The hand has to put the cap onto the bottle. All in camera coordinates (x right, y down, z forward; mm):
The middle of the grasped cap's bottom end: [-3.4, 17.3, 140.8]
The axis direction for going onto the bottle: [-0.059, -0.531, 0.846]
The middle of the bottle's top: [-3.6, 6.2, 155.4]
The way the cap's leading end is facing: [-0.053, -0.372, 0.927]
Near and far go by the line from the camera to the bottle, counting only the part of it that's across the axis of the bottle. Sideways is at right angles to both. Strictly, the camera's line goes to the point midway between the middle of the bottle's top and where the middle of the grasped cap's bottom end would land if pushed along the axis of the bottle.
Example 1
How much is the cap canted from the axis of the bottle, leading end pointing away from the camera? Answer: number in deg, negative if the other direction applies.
10

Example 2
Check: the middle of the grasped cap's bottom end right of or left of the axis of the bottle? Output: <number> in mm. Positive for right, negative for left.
-1

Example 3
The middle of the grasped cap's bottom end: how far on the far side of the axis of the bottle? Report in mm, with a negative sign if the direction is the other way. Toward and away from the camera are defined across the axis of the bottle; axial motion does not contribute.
2
